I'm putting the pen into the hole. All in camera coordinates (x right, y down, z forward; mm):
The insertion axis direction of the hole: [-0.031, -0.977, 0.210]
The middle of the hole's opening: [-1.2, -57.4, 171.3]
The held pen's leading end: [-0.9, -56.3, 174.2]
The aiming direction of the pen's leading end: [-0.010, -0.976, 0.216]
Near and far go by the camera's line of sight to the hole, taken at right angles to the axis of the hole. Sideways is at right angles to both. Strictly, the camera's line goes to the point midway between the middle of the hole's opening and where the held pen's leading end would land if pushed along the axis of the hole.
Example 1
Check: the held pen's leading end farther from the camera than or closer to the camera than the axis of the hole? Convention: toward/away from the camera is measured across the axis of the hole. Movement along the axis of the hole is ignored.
farther
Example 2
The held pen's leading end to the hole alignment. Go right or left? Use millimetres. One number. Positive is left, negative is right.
0.2
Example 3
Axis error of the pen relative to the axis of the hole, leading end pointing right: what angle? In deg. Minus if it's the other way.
1
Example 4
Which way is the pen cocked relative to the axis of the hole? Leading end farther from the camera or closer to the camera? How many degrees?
0 degrees
